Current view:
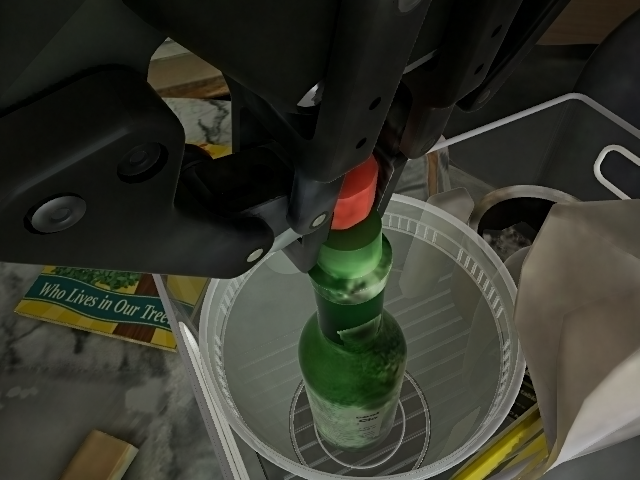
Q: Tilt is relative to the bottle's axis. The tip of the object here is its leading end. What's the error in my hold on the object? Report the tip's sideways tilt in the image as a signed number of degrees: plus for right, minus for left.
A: -4°

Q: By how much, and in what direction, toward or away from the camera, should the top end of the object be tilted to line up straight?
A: 5° away from the camera

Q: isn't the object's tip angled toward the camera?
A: no

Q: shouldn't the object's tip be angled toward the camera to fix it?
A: yes

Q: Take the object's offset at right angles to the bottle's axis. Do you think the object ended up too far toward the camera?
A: No

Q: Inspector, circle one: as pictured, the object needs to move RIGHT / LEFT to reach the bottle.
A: Right

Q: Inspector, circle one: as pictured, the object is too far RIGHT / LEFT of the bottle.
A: Left

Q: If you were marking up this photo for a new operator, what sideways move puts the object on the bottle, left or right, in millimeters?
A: Right, 3.3 mm
